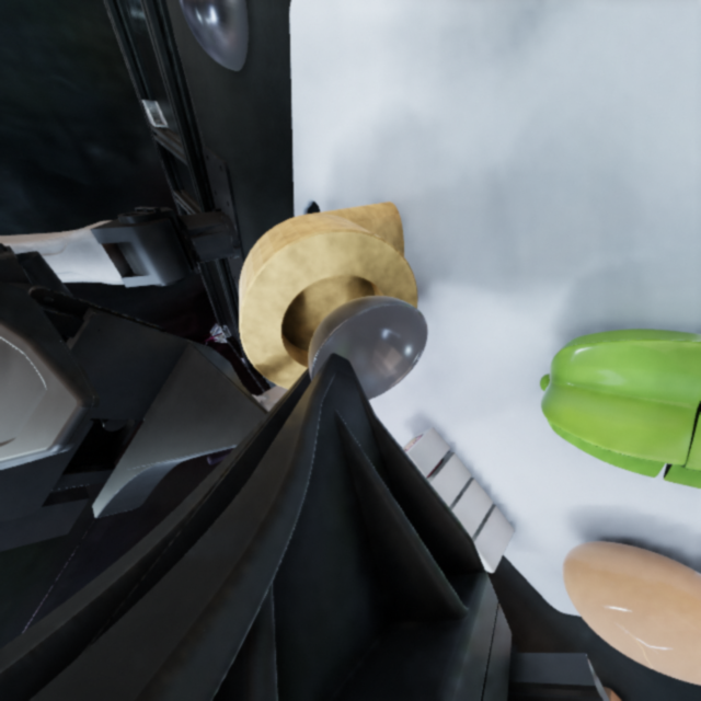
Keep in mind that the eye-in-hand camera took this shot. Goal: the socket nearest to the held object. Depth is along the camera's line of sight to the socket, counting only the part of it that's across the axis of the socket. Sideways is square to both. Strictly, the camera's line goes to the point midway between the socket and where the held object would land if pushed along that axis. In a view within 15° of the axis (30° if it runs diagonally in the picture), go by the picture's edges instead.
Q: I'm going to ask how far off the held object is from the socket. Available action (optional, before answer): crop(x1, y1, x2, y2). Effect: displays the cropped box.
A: crop(290, 200, 490, 400)
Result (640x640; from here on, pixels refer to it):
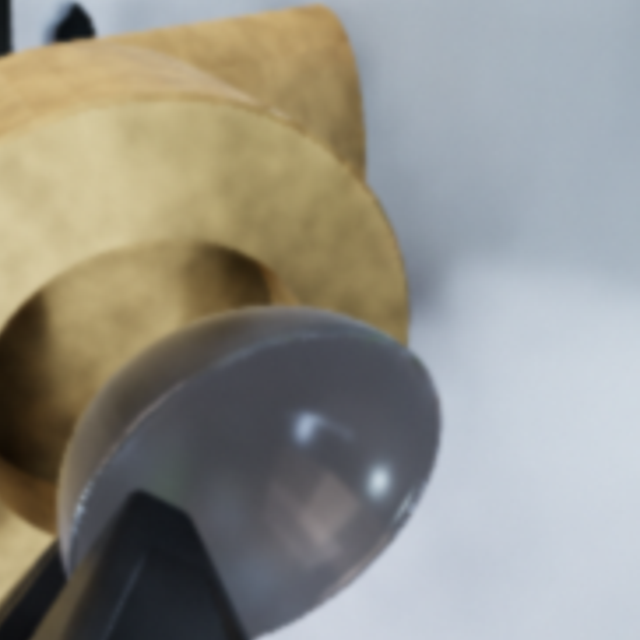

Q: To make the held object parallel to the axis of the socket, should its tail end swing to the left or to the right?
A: left

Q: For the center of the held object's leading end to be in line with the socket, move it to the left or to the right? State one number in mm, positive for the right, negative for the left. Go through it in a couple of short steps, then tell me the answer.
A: Leading end at (183,400), socket at (155,412)
Gap along the axis ≈ 0.7 mm
Pushed straight in, it lands at (181,398)
Its miss has a component of 29.4 px to the right
Scale that way ≈ 6.77 px/mm
Offset = 29.4 / 6.77 = 4.3 mm
Answer: -4.3

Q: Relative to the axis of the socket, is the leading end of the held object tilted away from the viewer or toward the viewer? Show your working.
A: If it were straight, the held object would be seen about 37° from end-on
It's seen about 42° from end-on
Its tail end leans 42 - 37 = 5° away from the viewer, so its leading end points toward the viewer
Answer: toward

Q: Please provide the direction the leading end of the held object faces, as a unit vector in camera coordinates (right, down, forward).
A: [-0.41, -0.61, 0.67]

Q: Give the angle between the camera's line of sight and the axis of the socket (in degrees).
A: 37

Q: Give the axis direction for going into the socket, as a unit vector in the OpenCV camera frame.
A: [-0.34, -0.58, 0.74]

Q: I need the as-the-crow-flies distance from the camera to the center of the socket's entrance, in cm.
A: 11.4 cm

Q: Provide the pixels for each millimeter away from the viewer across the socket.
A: 5.5

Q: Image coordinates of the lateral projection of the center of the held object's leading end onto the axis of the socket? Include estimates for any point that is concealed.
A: (157,414)

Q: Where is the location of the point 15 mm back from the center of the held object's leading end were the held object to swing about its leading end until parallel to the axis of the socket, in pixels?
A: (221,457)
